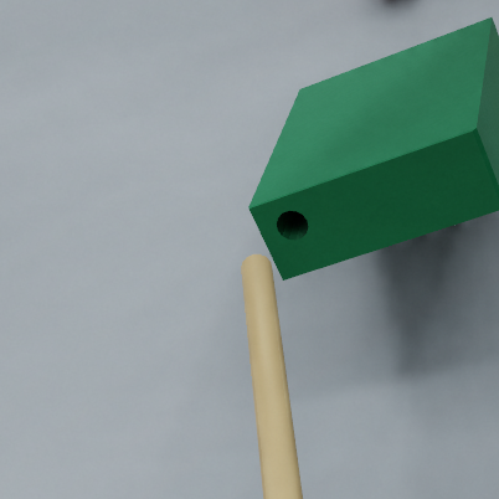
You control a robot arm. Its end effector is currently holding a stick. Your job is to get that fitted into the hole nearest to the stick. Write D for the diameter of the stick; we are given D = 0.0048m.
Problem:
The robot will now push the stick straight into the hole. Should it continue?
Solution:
No. Tilt the stick's tail end 14° left, pivoting on its leading end. Move the stick 3 mm right and 8 mm to the far side. Then guide it straight in.
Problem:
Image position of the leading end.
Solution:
[256, 266]
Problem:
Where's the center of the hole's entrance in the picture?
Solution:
[292, 225]
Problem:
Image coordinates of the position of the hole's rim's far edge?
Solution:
[287, 239]
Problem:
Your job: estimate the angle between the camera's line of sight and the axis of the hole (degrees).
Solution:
27°
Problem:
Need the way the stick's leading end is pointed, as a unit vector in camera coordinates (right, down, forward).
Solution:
[-0.06, -0.59, 0.81]
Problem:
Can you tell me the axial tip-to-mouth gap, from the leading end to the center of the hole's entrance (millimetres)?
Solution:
32 mm
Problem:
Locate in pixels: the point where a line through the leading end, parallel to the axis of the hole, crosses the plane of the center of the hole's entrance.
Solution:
[290, 180]
